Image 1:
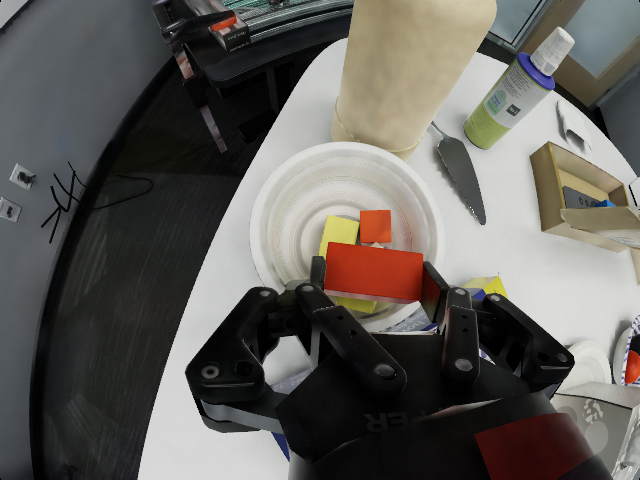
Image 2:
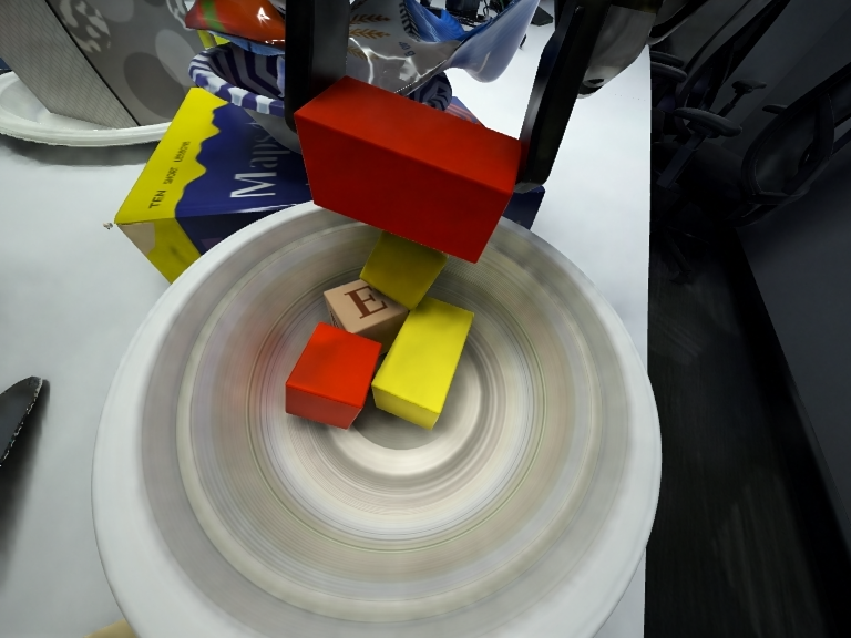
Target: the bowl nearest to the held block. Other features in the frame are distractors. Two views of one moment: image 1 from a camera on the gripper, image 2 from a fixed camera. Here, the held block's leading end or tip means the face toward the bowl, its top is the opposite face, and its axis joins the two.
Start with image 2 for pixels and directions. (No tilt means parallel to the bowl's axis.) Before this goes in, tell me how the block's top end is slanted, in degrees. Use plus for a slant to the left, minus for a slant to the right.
-5°
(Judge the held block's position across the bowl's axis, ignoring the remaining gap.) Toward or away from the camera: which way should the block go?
Toward the camera
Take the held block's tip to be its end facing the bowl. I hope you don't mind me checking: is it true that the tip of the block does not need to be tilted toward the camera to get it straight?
No
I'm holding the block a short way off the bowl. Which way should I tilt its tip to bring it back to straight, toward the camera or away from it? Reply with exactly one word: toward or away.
toward
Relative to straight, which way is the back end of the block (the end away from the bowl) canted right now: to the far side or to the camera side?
Camera side
